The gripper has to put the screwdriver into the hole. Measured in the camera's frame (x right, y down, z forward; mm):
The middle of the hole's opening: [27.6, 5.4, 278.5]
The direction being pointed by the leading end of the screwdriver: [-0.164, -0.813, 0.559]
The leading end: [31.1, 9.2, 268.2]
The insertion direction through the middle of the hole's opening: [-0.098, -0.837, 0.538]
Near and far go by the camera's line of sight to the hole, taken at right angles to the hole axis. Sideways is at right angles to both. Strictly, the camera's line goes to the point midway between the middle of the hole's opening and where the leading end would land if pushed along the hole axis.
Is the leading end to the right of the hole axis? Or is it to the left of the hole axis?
right
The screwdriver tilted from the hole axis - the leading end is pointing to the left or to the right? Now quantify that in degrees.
4 deg left
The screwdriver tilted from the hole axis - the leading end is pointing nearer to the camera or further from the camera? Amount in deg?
1 deg further
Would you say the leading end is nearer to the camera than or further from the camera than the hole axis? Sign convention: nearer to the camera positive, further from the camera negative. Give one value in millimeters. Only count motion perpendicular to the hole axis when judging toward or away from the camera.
6.0
